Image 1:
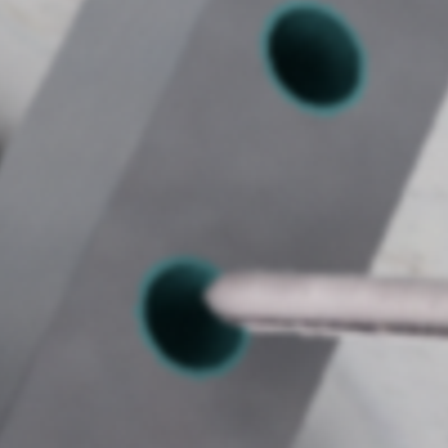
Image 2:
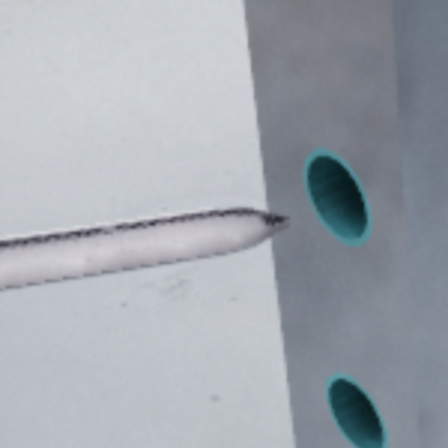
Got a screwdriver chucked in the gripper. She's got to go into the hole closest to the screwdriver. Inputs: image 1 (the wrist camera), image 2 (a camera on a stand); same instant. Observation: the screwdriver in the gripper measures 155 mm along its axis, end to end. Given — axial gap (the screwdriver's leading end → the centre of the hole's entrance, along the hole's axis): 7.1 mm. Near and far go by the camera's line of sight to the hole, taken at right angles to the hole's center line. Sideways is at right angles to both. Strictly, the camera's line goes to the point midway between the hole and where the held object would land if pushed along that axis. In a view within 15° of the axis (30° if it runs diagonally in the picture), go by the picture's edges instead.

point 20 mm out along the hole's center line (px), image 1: [314, 259]
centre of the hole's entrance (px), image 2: [336, 198]
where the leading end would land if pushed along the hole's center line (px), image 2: [349, 194]
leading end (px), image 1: [207, 297]
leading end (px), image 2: [287, 222]
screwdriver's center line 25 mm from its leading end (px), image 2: [14, 259]
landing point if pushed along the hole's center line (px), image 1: [167, 316]
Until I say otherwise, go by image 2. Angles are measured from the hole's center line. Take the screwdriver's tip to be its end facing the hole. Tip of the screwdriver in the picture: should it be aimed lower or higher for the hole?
higher
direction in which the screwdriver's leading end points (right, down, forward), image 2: [0.79, -0.14, 0.60]
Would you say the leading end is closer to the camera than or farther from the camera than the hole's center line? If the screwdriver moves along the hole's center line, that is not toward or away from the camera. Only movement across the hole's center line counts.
closer
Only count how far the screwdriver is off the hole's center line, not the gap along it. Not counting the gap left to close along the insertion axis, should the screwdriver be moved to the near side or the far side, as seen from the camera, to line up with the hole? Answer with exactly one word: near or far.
far
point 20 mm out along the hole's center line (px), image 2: [154, 280]
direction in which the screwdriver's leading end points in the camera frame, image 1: [-0.50, 0.02, 0.86]
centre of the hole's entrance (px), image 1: [193, 316]
